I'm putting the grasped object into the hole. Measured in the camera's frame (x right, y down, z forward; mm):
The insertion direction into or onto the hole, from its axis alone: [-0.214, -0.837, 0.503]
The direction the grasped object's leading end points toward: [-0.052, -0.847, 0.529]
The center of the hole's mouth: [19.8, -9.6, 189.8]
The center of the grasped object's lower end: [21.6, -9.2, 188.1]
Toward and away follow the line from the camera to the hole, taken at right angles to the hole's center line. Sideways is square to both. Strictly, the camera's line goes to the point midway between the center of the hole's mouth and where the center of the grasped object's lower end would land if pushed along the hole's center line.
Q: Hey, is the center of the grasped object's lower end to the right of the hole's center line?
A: yes
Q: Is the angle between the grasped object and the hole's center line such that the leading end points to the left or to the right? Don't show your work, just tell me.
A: right
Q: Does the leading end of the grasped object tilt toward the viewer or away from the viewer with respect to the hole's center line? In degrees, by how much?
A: away, 3°
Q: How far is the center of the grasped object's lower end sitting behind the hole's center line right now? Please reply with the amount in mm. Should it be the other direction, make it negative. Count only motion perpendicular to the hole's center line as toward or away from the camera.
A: -1
